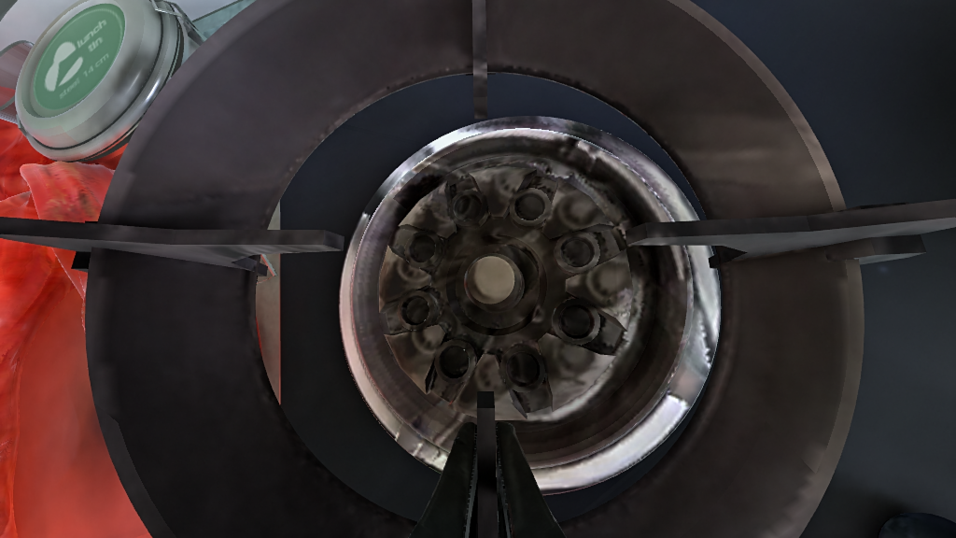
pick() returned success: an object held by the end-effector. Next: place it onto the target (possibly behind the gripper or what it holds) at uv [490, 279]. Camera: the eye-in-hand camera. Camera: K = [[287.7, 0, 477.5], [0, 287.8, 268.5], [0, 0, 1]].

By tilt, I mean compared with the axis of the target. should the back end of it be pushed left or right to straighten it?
left
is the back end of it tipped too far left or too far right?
right
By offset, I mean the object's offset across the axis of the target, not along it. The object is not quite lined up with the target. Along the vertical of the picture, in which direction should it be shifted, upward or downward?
Downward
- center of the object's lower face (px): (484, 268)
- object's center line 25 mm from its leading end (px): (483, 254)
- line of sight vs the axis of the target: 13°
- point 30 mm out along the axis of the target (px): (478, 269)
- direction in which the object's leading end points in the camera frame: [0.03, 0.21, 0.98]
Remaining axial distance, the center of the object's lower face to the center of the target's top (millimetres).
Can't tell exactly when looking along the axis: about 9 to 25 mm. A look from the side would settle it.
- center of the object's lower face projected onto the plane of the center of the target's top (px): (491, 276)
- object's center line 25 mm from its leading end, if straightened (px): (471, 255)
